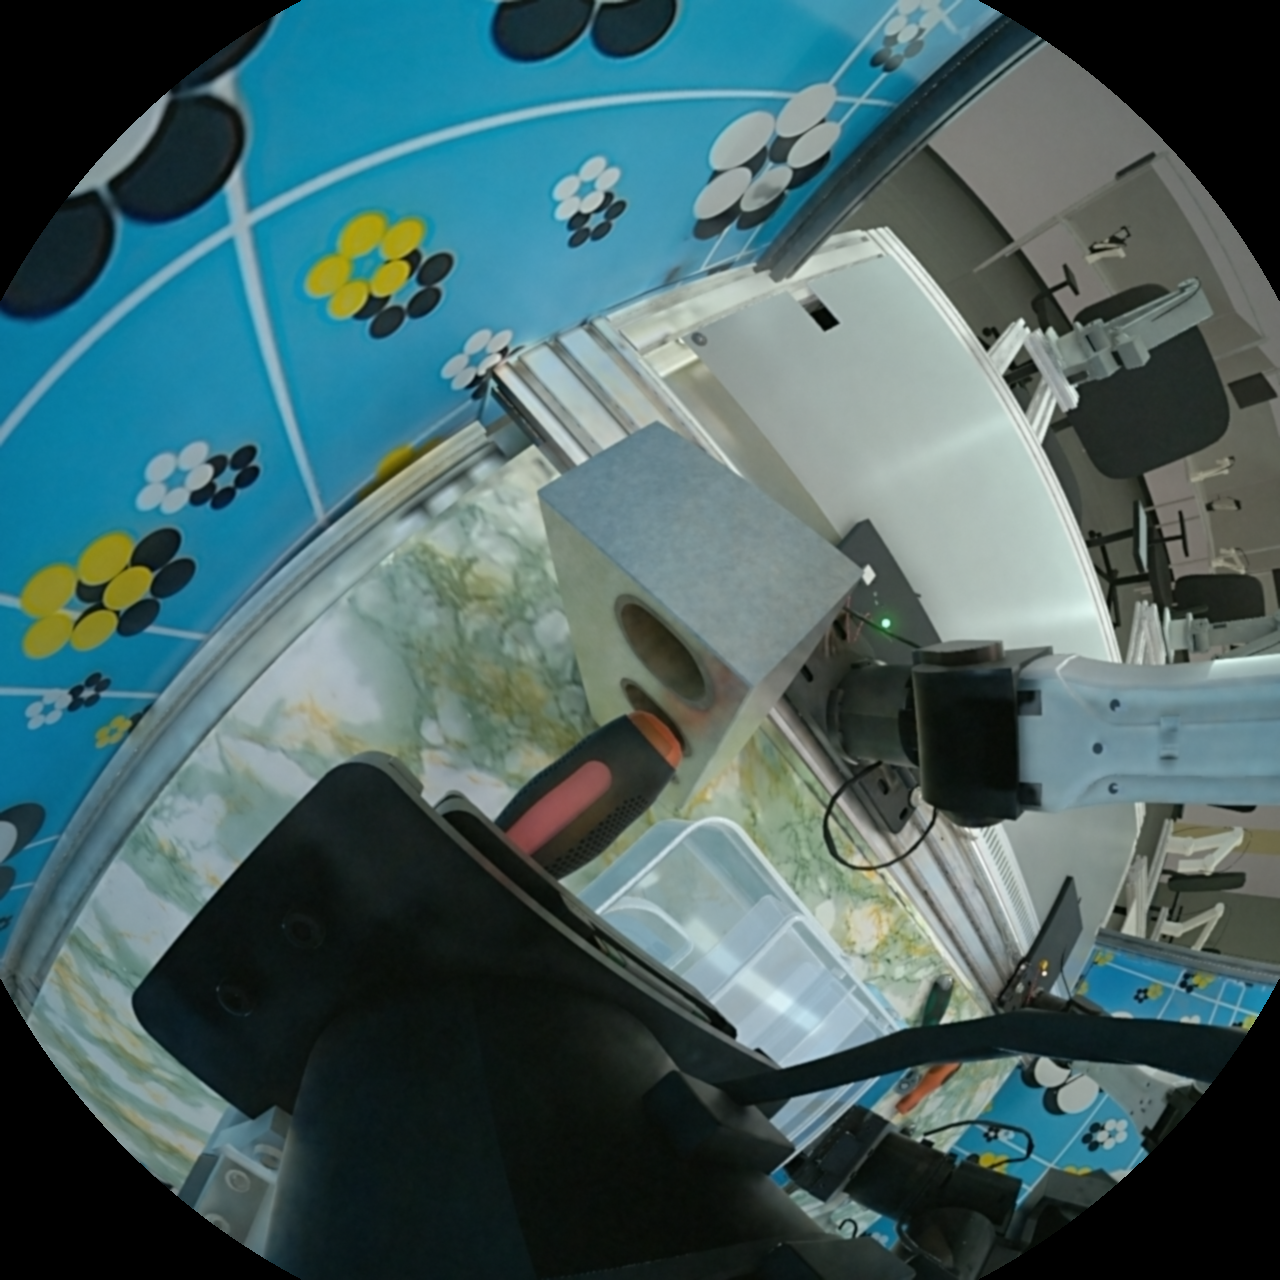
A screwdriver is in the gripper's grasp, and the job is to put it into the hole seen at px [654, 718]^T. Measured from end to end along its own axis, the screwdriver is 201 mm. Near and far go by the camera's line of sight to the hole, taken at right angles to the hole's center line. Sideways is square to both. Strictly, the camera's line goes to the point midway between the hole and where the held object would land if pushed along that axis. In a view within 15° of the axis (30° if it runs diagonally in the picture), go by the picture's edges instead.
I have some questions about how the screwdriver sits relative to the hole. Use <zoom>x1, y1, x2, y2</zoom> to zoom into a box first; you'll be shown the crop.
<zoom>520, 530, 880, 890</zoom>
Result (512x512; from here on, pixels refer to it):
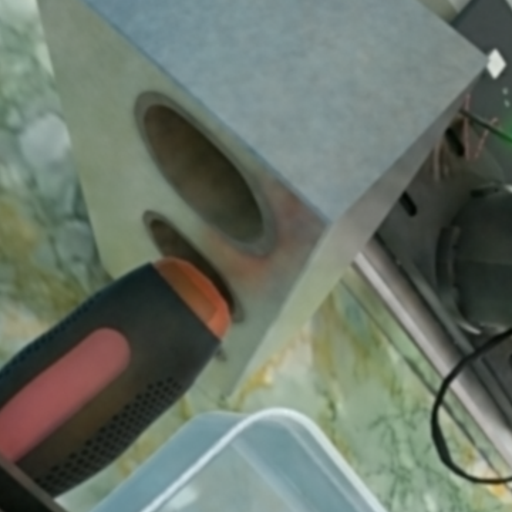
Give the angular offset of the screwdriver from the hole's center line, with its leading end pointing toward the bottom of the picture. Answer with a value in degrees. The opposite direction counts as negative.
-0.1
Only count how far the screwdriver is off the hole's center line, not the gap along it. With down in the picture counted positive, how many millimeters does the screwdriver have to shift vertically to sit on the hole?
-4.8 mm
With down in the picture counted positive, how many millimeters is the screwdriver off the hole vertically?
4.8 mm
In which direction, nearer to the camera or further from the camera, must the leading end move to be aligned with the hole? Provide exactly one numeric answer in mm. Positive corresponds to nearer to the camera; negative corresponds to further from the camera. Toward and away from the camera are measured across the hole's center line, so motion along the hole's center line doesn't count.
-18.5
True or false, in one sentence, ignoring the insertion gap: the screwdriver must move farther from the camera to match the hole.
True, it must move farther from the camera.
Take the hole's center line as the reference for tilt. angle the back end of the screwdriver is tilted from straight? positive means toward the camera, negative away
-12.3°
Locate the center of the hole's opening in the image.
(191, 268)
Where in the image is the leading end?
(210, 281)
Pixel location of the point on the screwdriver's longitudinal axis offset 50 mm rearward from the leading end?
(31, 435)
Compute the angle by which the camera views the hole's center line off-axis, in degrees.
76.3°
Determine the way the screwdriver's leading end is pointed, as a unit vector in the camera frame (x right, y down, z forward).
[0.75, -0.66, 0.11]
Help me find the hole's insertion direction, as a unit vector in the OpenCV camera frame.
[0.73, -0.60, 0.31]
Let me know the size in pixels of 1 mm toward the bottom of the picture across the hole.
4.3
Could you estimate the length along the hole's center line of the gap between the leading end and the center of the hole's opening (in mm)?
3.5 mm
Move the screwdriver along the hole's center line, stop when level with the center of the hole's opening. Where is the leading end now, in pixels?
(222, 270)
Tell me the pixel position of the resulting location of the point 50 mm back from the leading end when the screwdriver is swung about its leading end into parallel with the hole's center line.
(23, 442)
